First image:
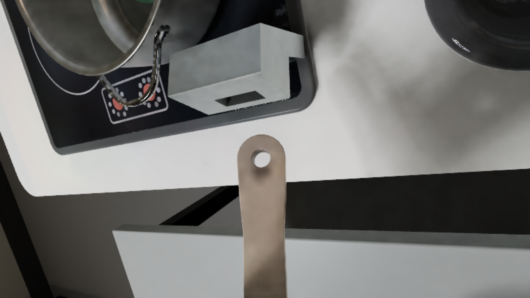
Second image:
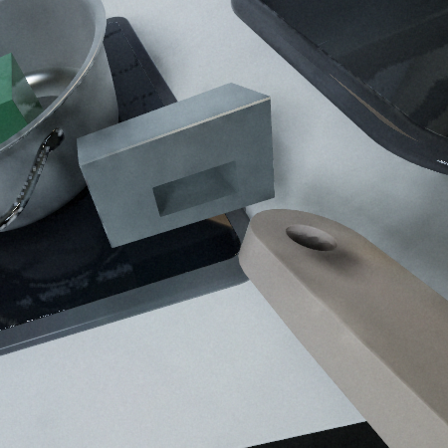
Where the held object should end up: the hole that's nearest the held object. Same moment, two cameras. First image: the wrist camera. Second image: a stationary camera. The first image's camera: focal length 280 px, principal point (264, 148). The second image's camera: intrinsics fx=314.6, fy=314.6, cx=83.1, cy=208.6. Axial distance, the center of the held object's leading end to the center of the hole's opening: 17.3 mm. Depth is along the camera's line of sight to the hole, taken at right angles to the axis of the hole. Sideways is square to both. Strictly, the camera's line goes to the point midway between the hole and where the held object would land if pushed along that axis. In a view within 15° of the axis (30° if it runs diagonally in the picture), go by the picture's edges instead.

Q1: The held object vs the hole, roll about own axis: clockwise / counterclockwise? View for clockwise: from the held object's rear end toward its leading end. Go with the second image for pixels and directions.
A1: Clockwise
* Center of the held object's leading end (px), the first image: (261, 136)
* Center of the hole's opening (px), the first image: (239, 99)
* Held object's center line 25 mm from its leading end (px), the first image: (263, 198)
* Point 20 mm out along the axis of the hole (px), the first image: (239, 144)
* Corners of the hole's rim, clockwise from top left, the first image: (214, 100), (255, 90), (265, 98), (226, 106)
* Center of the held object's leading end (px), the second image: (271, 224)
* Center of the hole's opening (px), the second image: (196, 190)
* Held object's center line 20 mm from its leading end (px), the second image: (347, 299)
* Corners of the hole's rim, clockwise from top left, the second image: (152, 187), (235, 160), (239, 192), (160, 217)
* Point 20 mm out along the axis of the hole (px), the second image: (232, 236)
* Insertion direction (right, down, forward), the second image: [-0.05, -0.51, 0.86]
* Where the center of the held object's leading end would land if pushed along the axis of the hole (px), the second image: (233, 187)
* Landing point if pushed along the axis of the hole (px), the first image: (261, 97)
